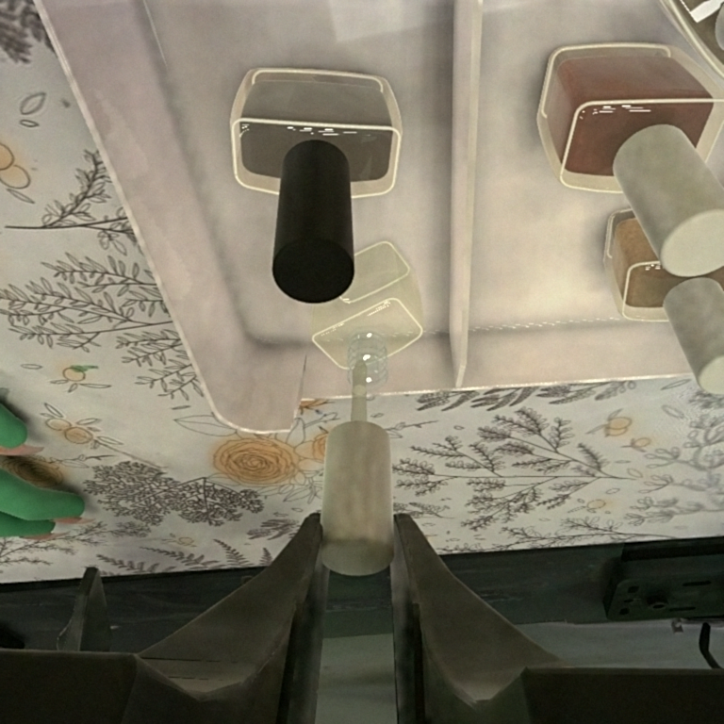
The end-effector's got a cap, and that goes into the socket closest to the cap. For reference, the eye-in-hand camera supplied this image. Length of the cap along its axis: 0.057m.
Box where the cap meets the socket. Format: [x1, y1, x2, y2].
[250, 300, 410, 460]
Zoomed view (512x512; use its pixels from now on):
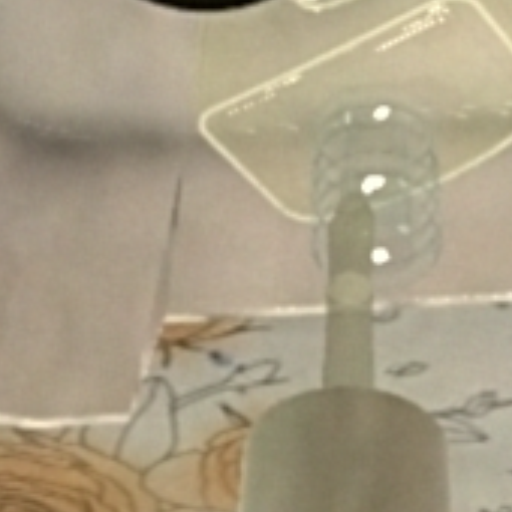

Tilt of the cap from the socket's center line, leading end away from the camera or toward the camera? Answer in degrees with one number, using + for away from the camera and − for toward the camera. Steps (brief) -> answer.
If it were straight, the cap would be seen about 48° from end-on
It's seen about 44° from end-on
Its back end leans 48 - 44 = 4° toward the camera, so its leading end points away from the camera
Answer: 4

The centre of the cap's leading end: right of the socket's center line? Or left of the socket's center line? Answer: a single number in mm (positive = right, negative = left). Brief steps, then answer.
Leading end at x=351, y=202, socket at x=377, y=254
Gap along the axis ≈ 0.5 mm
Pushed straight in, it lands at x=351, y=198
Its miss has a component of 24.9 px left
Scale that way ≈ 11.71 px/mm
Offset = 24.9 / 11.71 = 2.1 mm
Answer: -2.1

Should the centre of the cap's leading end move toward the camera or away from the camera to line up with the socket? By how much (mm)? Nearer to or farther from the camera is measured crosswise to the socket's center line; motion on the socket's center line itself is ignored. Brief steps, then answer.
Leading end at x=351, y=202, socket at x=377, y=254
Gap along the axis ≈ 0.5 mm
Pushed straight in, it lands at x=351, y=198
Its miss has a component of 56.4 px toward the camera
Scale that way ≈ 7.75 px/mm
Offset = 56.4 / 7.75 = 7.3 mm
Answer: 7.3 mm away

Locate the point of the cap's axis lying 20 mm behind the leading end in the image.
x=348, y=382

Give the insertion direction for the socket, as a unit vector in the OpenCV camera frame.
[-0.01, -0.74, 0.67]

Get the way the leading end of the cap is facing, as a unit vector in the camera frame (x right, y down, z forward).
[0.01, -0.69, 0.73]

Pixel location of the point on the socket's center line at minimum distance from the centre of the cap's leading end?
x=377, y=258
